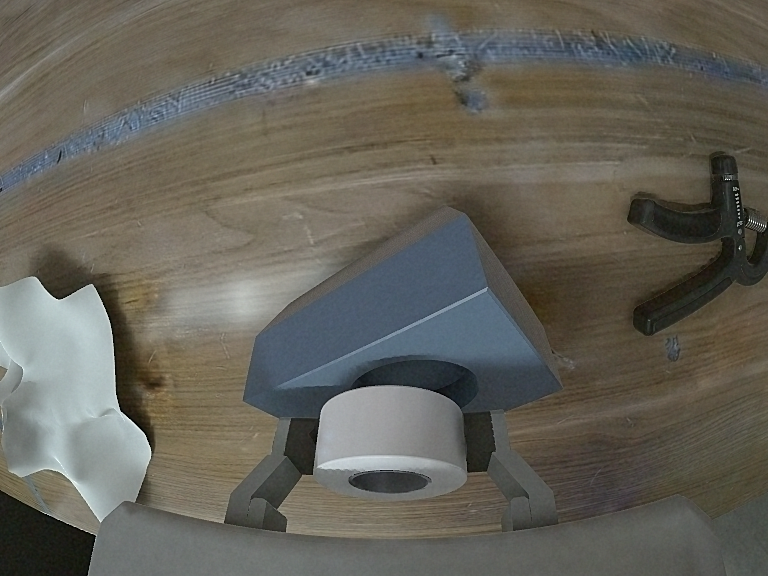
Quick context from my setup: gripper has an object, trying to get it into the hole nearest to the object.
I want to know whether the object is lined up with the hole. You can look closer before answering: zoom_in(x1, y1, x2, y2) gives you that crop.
zoom_in(180, 206, 550, 576)
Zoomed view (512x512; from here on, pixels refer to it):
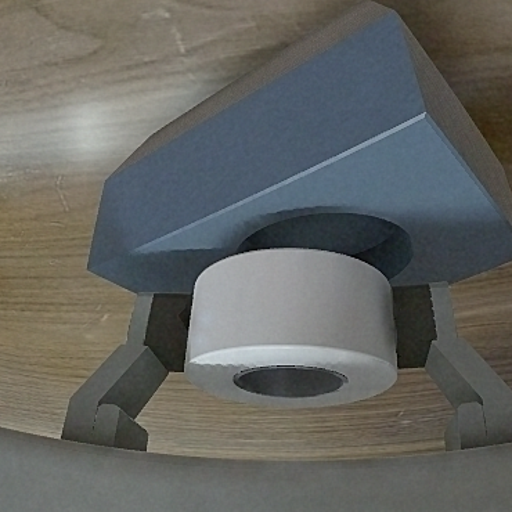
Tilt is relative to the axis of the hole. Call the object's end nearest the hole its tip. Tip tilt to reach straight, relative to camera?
2° toward the camera.
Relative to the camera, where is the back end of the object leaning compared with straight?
Toward the camera
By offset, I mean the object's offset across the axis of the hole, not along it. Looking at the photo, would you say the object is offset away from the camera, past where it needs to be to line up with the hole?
No
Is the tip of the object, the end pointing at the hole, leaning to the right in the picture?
Yes
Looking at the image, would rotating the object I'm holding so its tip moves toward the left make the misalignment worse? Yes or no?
No
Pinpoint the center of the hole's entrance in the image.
[324, 261]
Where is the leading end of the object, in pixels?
[292, 296]
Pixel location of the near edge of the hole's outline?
[324, 213]
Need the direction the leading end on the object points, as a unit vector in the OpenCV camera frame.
[0.03, -0.70, 0.71]
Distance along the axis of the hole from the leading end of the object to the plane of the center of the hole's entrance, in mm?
14.7 mm
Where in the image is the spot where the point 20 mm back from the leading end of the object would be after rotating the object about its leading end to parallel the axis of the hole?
[295, 366]
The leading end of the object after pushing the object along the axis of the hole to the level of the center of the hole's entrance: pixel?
[291, 250]
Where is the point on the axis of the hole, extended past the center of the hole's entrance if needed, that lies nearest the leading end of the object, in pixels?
[327, 306]
